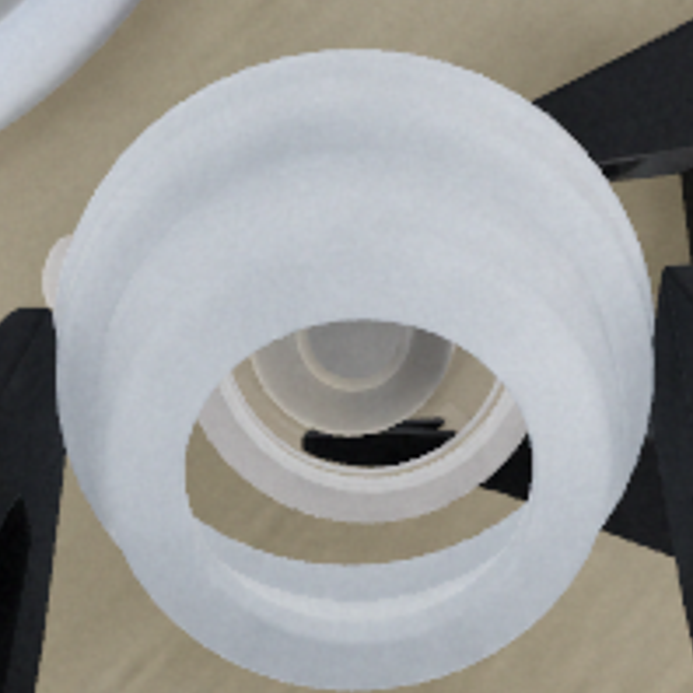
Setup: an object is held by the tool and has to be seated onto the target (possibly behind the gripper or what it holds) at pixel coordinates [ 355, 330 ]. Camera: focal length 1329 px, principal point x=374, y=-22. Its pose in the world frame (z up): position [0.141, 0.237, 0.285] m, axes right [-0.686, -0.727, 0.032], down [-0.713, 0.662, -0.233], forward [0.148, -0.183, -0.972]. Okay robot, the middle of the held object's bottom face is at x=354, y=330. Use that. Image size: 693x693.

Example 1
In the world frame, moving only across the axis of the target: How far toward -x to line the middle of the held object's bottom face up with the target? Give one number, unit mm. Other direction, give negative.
+0.7
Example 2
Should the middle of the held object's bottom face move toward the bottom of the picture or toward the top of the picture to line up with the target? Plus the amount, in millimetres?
0.5 mm down
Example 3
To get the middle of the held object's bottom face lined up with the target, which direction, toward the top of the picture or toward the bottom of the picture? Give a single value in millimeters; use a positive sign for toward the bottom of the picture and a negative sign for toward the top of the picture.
+0.5
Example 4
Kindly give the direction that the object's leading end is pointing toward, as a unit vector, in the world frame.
[0.31, -0.29, -0.90]
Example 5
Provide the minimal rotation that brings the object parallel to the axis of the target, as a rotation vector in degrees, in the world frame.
[17, 19, 0]
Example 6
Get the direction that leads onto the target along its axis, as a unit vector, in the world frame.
[0.00, 0.00, -1.00]
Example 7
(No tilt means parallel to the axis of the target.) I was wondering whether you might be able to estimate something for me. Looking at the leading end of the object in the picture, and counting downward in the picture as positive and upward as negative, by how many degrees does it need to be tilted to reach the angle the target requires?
+25°
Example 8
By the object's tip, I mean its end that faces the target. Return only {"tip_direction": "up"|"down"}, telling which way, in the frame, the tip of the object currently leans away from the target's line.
{"tip_direction": "up"}
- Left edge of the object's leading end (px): x=59, y=331
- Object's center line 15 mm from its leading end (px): x=358, y=421
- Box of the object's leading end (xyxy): [59, 47, 645, 589]
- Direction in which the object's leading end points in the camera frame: [-0.03, -0.20, 0.98]
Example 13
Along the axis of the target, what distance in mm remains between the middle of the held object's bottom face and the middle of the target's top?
Can't tell exactly when looking along the axis: probably 16 to 31 mm. A side view would help.
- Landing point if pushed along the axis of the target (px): x=351, y=325
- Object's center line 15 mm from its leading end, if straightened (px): x=358, y=335
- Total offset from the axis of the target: 0.7 mm
